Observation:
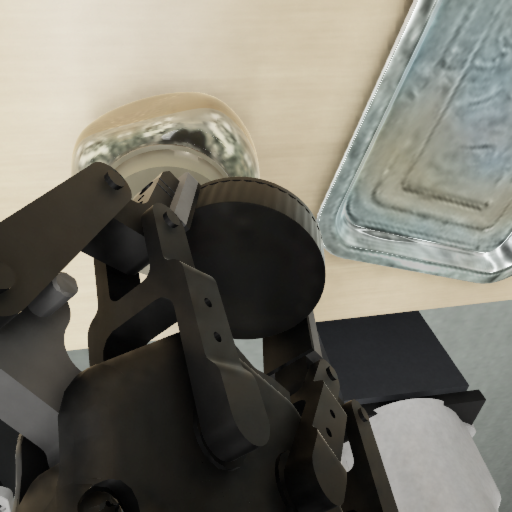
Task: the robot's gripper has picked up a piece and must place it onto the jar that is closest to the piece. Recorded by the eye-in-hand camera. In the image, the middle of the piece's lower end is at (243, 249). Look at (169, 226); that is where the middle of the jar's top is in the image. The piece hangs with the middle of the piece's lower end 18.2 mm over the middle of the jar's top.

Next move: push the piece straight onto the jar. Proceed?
Not yet. Tilt the piece's tail end 13° right, pivoting on its leading end. Move the piece 28.9 mm left and 3.1 mm toward the camera. Then guide it straight on.
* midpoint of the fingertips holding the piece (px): (234, 255)
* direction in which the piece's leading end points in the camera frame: [0.06, -0.57, 0.82]
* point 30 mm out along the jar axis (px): (169, 269)
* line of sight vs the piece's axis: 34°
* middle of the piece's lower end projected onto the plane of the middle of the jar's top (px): (237, 225)
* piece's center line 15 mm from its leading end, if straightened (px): (248, 272)
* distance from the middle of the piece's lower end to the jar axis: 29.1 mm
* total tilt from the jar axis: 13°
